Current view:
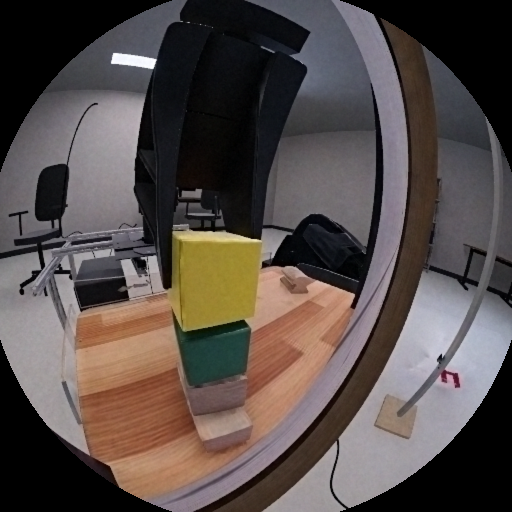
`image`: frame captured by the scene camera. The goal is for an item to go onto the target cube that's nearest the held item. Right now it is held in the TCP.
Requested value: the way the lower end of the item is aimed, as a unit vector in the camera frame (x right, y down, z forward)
[-0.10, 0.98, 0.19]

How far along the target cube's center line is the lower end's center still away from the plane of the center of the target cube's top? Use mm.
3 mm

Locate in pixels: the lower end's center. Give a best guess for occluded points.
(207, 307)

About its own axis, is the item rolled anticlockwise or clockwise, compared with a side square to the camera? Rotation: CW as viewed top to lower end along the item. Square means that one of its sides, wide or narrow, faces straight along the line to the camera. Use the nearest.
anticlockwise

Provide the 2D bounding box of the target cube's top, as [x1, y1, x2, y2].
[170, 293, 253, 343]

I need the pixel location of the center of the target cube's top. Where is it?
(206, 314)

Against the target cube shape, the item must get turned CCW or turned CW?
CW

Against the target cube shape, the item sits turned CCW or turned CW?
CCW

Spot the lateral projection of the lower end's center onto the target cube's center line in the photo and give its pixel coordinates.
(206, 308)

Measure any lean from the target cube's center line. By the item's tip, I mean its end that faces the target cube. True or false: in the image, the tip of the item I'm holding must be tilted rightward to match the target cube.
True

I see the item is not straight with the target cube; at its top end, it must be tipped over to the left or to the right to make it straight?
It must be tipped to the left.

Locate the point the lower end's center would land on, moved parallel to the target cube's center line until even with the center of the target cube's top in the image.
(207, 313)

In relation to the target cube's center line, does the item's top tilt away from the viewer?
yes

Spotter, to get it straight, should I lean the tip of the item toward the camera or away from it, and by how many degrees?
Away from the camera, 5°

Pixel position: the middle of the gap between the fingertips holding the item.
(213, 279)

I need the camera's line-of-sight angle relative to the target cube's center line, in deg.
56

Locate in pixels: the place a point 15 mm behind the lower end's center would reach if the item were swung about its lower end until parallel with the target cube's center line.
(206, 274)

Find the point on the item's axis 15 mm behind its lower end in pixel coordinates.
(207, 273)
